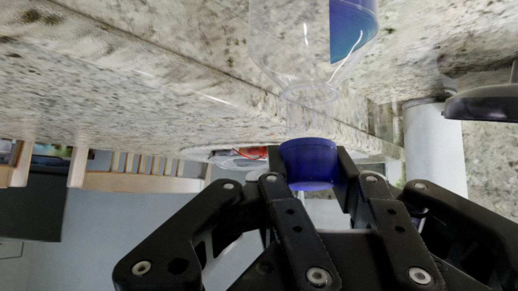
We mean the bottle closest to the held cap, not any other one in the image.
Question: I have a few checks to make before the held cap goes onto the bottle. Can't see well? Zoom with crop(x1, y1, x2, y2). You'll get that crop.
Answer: crop(240, 90, 350, 200)
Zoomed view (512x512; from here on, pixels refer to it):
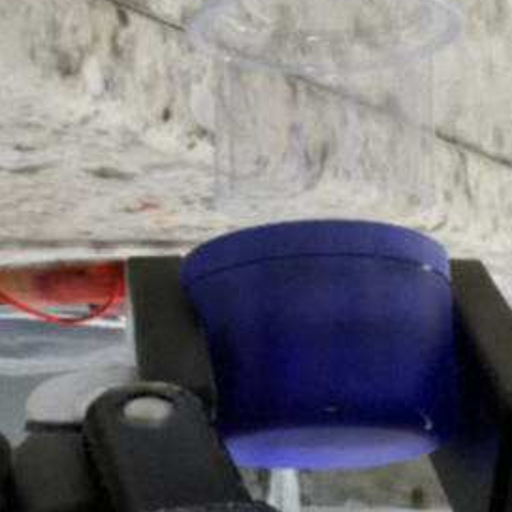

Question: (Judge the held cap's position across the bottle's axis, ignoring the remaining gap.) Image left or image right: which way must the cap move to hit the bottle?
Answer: Image right

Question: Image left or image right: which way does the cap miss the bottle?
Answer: Image left

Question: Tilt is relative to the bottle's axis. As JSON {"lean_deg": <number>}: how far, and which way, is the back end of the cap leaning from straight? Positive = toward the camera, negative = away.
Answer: {"lean_deg": 9}

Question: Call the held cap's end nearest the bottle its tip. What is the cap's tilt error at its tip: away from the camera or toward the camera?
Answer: The tip is off by 9° away from the camera.

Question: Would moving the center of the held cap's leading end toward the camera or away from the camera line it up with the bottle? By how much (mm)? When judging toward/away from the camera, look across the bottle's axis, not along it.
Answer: Toward, 4.6 mm

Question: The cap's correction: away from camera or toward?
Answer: Toward the camera.

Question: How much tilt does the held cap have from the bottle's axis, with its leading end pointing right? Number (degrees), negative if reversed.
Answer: -3

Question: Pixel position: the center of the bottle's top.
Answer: (323, 204)

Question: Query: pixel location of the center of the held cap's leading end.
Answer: (311, 264)

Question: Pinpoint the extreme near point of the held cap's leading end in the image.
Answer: (309, 218)

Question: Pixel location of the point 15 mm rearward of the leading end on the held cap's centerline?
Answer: (317, 388)

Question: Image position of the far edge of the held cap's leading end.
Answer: (312, 303)

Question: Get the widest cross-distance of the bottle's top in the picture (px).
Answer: 221 px

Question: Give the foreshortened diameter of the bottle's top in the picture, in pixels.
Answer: 46 px

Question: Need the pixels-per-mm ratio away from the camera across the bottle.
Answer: 1.8

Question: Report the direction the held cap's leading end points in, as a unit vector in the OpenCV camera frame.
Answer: [0.00, -0.95, 0.33]

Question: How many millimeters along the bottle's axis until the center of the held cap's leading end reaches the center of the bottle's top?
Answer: 6.3 mm

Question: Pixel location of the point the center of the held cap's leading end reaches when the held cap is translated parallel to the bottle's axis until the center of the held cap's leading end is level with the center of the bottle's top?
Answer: (311, 212)

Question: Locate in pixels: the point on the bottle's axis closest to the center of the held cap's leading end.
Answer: (323, 257)
